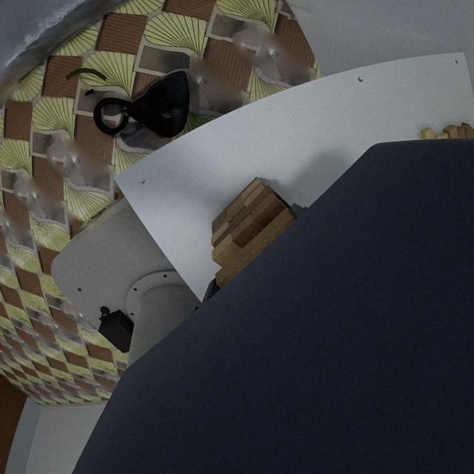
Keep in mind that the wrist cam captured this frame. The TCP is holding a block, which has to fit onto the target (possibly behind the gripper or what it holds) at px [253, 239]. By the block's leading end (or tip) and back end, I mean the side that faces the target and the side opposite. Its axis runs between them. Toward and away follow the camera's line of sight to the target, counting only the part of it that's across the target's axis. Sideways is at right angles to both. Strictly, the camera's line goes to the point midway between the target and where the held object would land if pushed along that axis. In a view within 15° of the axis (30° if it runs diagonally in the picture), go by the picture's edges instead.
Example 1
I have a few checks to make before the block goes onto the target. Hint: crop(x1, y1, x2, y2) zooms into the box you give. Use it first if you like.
crop(200, 180, 330, 310)
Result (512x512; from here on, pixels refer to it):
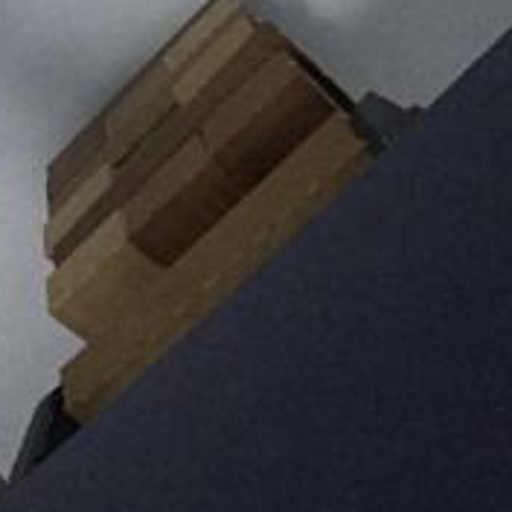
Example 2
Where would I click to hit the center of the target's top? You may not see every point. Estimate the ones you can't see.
x=211, y=234
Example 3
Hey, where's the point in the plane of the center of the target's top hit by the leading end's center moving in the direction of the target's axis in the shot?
x=216, y=240
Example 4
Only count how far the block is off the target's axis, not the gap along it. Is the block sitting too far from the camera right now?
Yes
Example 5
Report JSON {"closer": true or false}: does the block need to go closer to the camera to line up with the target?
{"closer": true}
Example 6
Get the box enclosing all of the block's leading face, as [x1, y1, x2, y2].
[56, 108, 414, 429]
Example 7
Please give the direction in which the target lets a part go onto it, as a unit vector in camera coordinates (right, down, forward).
[-0.13, -0.45, 0.88]
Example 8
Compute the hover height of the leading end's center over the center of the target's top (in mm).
15.3
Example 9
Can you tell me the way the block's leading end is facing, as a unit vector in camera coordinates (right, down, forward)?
[-0.13, -0.47, 0.87]
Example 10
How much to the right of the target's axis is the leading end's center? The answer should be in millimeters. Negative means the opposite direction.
0.5
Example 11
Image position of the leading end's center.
x=233, y=282
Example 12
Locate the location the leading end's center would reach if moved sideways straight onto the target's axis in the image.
x=228, y=276
